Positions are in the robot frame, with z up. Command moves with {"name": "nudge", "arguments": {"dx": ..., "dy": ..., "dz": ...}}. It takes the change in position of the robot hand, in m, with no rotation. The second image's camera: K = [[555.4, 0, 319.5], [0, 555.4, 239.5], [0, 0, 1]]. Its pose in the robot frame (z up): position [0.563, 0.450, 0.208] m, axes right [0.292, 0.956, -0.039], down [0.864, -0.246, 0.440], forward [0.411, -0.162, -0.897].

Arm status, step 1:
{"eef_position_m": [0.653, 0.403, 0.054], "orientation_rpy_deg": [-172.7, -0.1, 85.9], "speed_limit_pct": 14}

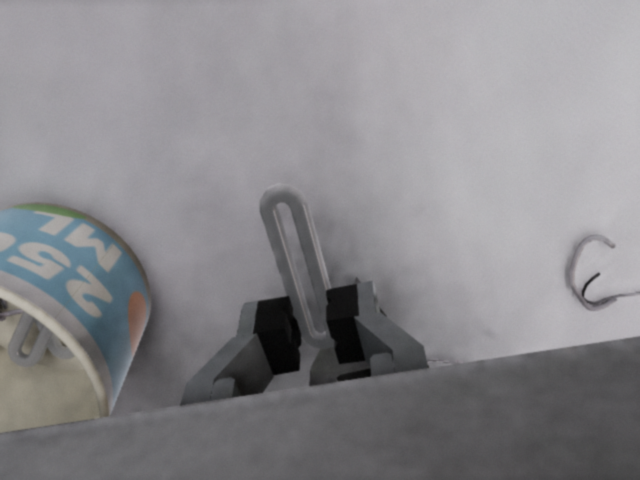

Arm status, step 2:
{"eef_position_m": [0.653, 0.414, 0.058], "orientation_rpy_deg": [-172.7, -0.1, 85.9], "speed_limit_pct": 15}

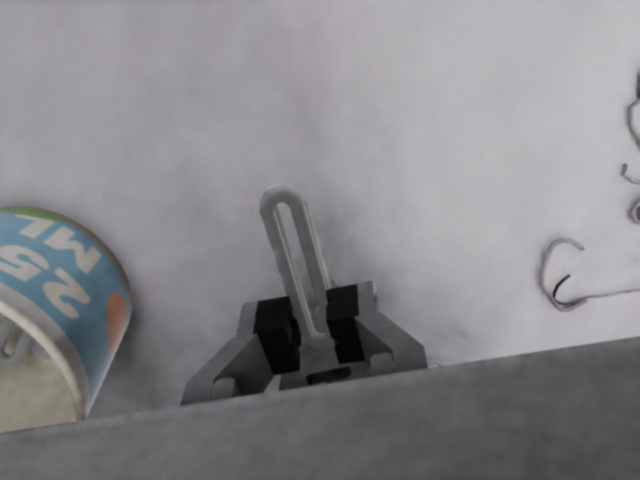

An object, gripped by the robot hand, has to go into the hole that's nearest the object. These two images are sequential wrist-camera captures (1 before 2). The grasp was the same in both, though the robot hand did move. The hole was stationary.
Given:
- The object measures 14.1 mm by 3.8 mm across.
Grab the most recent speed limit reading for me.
15%
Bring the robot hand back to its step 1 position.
{"name": "nudge", "arguments": {"dx": 0.000, "dy": -0.011, "dz": -0.004}}
